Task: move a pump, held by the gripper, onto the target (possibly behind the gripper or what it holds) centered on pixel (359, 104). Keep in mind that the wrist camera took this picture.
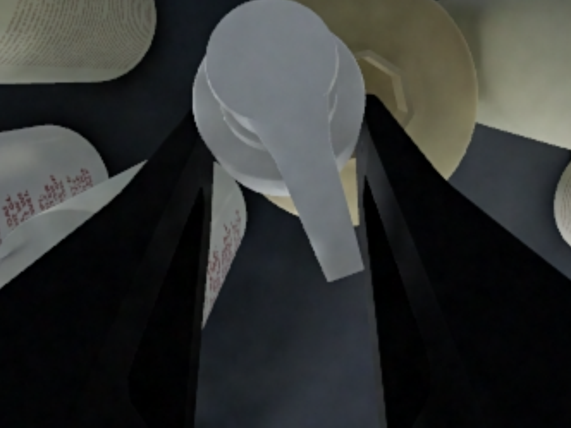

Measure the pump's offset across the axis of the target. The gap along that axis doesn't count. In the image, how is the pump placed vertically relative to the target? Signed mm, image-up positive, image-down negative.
-2.6 mm
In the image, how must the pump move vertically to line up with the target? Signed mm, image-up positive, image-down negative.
+2.6 mm
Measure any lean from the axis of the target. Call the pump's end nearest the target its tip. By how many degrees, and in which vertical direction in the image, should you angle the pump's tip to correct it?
17° up
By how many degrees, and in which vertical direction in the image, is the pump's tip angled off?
17° down
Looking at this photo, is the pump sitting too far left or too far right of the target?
It's sitting too far left.
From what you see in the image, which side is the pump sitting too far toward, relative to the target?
The left
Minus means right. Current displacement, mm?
15.7 mm
